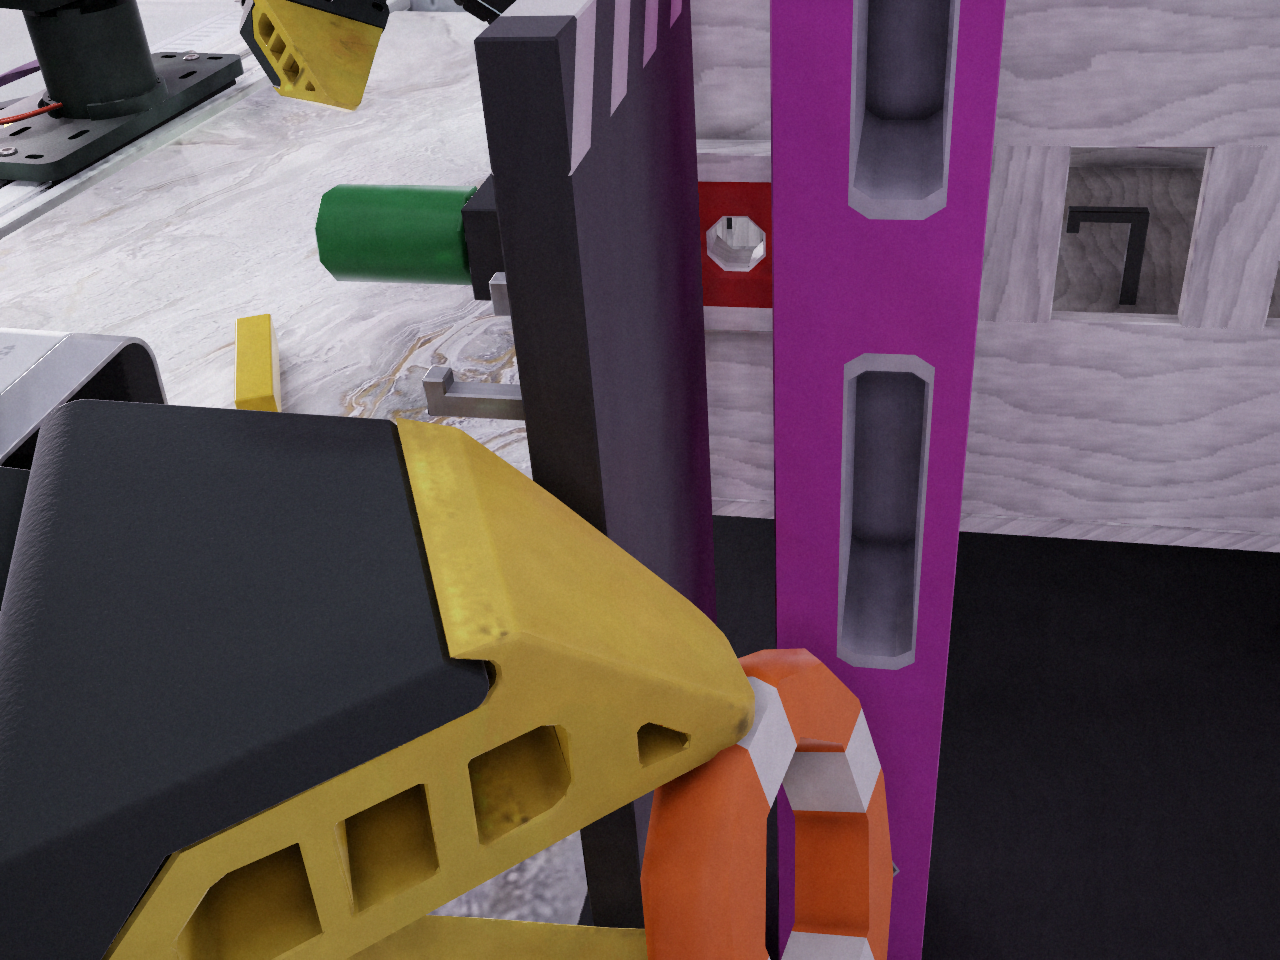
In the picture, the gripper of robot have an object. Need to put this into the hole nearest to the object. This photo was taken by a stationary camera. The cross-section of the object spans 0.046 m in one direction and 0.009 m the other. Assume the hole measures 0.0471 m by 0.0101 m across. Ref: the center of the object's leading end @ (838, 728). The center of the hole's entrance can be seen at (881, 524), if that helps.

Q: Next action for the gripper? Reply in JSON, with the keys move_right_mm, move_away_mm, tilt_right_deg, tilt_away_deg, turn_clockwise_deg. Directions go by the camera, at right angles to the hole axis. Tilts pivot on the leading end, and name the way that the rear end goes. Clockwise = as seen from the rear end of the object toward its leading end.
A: {"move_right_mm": 3.3, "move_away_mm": -7.4, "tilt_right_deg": 11, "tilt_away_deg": 0, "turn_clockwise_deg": 17}

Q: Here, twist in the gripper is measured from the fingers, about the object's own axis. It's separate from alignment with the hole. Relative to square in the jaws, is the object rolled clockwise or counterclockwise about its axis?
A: counterclockwise
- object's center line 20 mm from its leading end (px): (790, 854)
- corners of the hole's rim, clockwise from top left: (848, 369), (930, 372), (911, 658), (840, 652)
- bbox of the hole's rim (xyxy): [840, 369, 930, 658]
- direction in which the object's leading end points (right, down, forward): [0.38, -0.52, 0.76]
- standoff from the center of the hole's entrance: 32.0 mm
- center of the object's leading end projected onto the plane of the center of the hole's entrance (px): (853, 565)
